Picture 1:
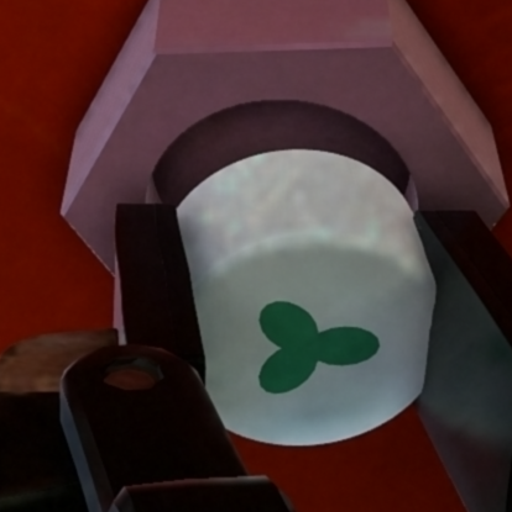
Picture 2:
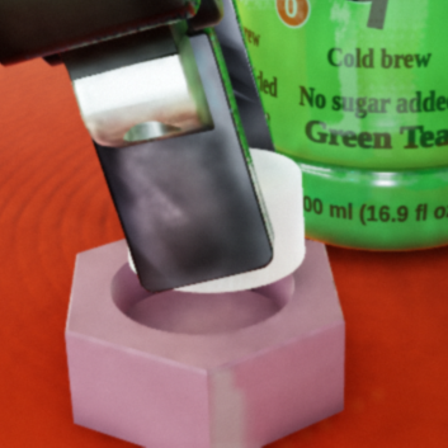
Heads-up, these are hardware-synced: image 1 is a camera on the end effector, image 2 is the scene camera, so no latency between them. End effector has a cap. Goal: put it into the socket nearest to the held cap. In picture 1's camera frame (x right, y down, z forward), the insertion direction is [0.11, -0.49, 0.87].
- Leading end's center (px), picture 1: [288, 253]
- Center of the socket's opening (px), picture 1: [280, 212]
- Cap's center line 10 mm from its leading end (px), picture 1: [300, 309]
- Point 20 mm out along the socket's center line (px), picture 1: [281, 326]
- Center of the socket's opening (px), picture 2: [201, 283]
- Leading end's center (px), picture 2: [216, 259]
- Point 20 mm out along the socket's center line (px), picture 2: [197, 180]
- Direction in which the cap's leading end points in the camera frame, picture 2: [0.07, 0.96, 0.28]
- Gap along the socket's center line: 4 mm
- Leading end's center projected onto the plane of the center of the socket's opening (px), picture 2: [217, 280]
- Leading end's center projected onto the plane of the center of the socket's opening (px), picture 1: [287, 231]
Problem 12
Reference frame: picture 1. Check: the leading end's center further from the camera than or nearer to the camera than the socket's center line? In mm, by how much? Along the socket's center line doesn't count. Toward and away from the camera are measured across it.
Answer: 3 mm further
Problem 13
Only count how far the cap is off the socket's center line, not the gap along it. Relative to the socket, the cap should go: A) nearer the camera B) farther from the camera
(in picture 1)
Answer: A
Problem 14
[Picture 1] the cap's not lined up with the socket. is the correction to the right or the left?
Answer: to the left
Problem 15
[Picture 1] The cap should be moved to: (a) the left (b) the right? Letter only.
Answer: a
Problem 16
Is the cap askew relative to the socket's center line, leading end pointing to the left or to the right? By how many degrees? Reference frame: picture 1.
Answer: 7 deg left
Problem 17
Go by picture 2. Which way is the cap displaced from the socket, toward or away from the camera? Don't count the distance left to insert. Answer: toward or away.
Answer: away
